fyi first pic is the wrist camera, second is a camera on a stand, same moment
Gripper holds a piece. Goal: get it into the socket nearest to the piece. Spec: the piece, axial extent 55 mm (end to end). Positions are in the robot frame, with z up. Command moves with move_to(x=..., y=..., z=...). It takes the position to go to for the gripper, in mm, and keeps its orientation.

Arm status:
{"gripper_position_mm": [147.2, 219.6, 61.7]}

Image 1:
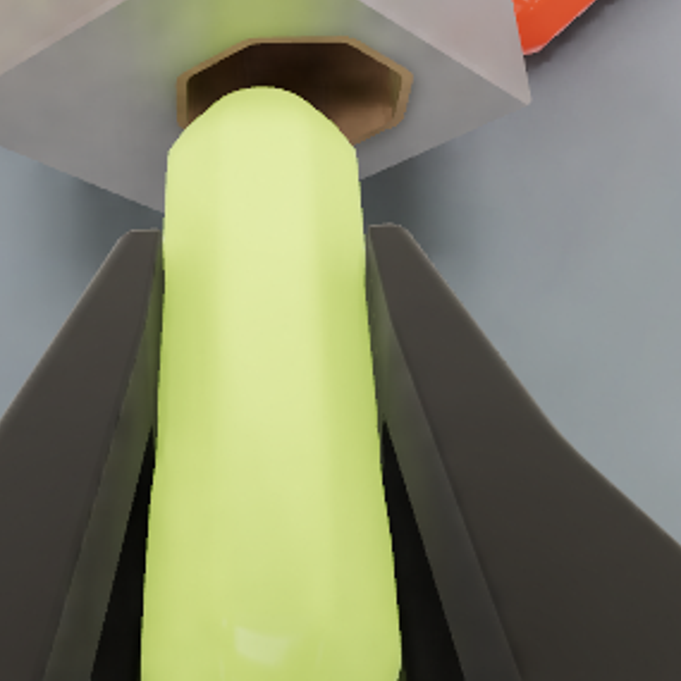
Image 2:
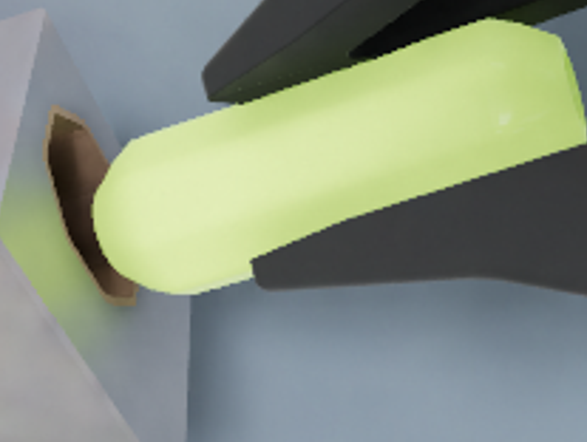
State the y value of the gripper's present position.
219.6
